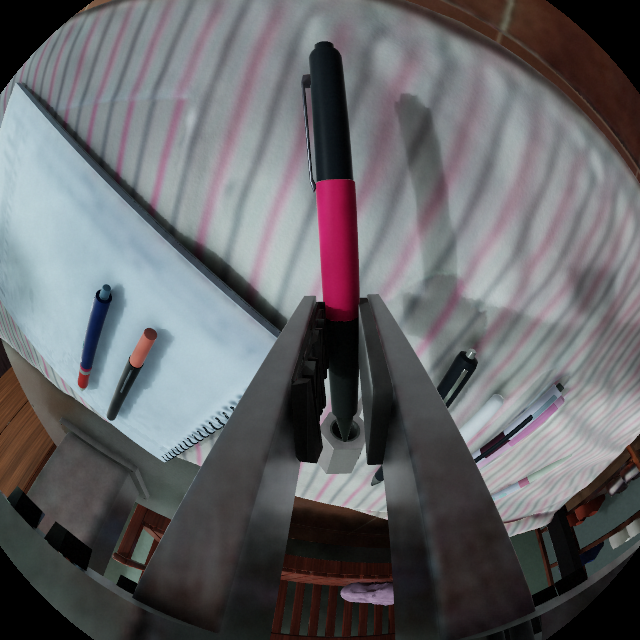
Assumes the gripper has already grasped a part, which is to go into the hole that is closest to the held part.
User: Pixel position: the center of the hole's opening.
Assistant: (345, 429)
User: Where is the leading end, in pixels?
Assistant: (345, 440)
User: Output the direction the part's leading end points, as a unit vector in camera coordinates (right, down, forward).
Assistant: [0.06, 0.93, 0.36]
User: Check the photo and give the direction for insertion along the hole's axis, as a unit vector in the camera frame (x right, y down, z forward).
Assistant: [-0.12, 0.86, 0.50]
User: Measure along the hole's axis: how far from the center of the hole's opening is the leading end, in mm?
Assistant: 2.1 mm
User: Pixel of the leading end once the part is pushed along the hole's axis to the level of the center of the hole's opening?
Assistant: (344, 442)
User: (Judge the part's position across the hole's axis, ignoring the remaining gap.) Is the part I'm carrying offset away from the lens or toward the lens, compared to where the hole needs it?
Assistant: It's offset toward the lens.
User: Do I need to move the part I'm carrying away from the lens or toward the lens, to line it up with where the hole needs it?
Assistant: I need to move it away from the lens.
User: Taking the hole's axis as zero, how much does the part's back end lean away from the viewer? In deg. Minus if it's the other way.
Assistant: +5
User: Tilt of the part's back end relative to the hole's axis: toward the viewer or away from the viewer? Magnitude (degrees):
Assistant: Away, 5°
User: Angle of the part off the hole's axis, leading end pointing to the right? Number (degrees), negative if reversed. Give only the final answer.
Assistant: +12
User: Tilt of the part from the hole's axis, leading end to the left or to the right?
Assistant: Right
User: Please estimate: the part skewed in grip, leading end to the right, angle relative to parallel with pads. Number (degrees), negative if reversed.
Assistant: +1
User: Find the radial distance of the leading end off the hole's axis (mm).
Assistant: 7.2 mm
